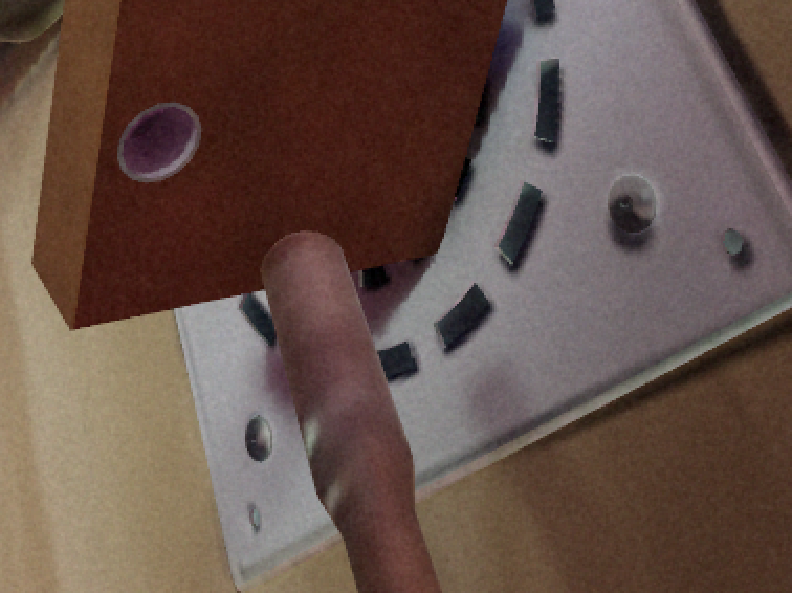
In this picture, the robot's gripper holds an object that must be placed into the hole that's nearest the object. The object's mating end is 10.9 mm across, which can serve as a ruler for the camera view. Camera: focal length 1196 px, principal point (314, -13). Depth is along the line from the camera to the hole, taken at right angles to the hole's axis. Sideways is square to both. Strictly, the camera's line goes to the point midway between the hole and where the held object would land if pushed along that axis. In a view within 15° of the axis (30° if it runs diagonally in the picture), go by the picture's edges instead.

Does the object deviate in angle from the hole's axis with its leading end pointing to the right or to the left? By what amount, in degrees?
Right, 18 degrees
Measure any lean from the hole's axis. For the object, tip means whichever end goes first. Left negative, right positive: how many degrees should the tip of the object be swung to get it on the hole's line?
-18°
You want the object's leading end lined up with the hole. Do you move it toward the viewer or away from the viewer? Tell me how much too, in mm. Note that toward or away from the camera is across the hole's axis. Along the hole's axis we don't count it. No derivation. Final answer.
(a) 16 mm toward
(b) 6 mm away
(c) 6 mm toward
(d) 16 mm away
c
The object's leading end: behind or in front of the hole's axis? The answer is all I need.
Behind
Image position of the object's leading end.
(300, 259)
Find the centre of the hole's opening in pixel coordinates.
(160, 142)
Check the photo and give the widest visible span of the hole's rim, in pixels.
81 px
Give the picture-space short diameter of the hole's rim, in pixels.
61 px
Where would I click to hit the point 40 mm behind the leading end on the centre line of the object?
(379, 527)
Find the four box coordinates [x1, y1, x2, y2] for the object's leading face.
[259, 227, 341, 291]
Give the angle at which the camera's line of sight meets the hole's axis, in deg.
40 degrees
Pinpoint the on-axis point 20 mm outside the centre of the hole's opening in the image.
(223, 217)
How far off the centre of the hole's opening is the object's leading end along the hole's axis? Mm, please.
29 mm
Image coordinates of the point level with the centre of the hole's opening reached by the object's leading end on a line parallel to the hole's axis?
(202, 149)
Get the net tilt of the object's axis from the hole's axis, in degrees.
19 degrees
